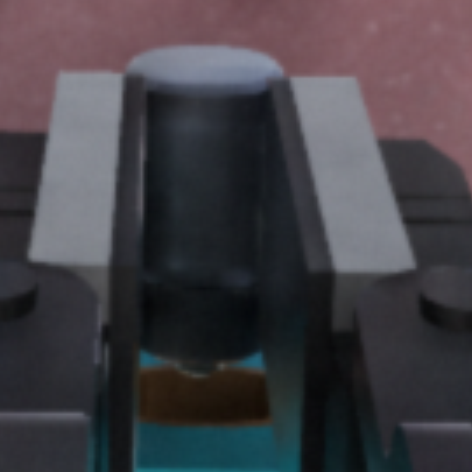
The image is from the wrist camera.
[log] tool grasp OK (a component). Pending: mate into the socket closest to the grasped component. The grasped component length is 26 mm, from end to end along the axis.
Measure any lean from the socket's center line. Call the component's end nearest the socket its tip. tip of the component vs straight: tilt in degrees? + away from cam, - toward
+9.1°
